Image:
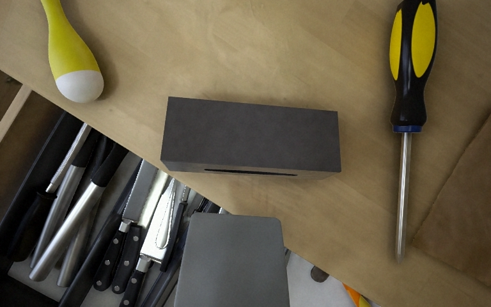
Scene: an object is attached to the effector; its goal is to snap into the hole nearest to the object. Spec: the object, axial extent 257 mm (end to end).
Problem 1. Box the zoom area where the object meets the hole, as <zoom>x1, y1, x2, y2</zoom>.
<zoom>150, 107, 350, 307</zoom>
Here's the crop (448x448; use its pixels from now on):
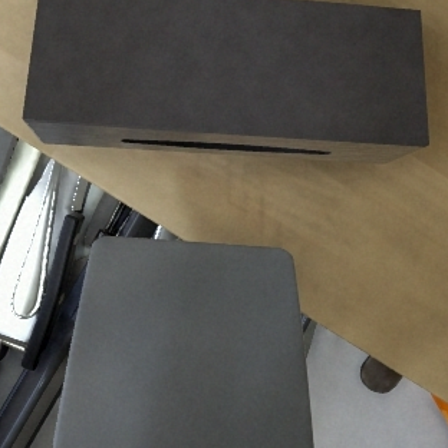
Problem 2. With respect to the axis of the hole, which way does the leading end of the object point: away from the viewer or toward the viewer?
away
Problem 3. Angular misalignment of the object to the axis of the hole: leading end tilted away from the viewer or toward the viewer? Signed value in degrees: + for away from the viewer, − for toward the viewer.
23
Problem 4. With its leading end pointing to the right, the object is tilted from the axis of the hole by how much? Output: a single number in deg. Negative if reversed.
-1
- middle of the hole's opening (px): (227, 147)
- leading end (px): (194, 241)
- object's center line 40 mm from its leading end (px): (188, 403)
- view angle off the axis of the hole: 78°
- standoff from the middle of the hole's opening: 26.8 mm
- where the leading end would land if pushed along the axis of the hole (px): (198, 144)
